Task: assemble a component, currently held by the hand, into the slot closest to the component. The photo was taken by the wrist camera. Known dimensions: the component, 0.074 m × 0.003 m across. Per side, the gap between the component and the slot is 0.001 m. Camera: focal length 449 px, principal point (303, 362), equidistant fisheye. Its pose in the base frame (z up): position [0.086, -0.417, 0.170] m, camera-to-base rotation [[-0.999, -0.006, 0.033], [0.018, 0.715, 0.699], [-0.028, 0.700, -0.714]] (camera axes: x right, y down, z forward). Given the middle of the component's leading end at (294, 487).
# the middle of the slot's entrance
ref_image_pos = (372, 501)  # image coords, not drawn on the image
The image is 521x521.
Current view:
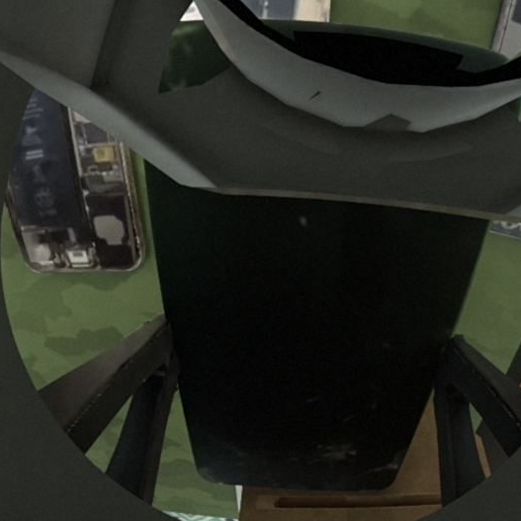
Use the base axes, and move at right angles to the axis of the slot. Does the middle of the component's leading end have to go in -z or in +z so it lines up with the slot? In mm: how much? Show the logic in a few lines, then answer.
Move right ≈ 30.3 mm, along [-1.00, 0.00, 0.08]
Move away from the camera ≈ -2.6 mm, along [-0.08, 0.00, -1.00]
z: 30.3 × 0.08 + -2.6 × -1.0 = 5.0 mm
So: 5.0 mm +z
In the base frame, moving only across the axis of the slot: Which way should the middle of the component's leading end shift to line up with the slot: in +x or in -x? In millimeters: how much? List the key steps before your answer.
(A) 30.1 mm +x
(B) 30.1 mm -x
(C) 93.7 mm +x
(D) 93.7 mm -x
Move right ≈ 30.3 mm, along [-1.00, 0.00, 0.08]
Move away from the camera ≈ -2.6 mm, along [-0.08, 0.00, -1.00]
x: 30.3 × -1.0 + -2.6 × -0.08 = -30.1 mm
So: B
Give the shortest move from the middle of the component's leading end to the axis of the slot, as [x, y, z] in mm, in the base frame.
[-30.0, 0.0, 4.9]
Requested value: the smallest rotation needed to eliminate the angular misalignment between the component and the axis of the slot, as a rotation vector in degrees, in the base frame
[0, 0, 5]
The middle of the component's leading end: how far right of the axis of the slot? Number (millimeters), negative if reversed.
-30.3
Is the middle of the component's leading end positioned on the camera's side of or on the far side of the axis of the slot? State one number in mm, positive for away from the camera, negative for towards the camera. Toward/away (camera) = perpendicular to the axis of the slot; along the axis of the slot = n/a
2.6
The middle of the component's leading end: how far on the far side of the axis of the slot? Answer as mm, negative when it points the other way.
2.6
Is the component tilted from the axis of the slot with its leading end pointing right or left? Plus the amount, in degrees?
5° left
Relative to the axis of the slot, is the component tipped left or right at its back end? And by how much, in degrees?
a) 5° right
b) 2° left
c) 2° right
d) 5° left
a
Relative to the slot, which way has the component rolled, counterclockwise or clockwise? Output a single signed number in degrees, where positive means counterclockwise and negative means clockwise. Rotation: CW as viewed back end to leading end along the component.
0
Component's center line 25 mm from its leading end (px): (298, 451)
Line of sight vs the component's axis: 30°
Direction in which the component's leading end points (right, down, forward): [-0.06, 0.71, 0.70]
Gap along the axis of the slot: 2.8 mm
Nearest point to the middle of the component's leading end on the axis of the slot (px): (373, 498)
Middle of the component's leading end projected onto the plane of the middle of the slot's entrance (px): (295, 490)
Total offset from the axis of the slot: 30.4 mm
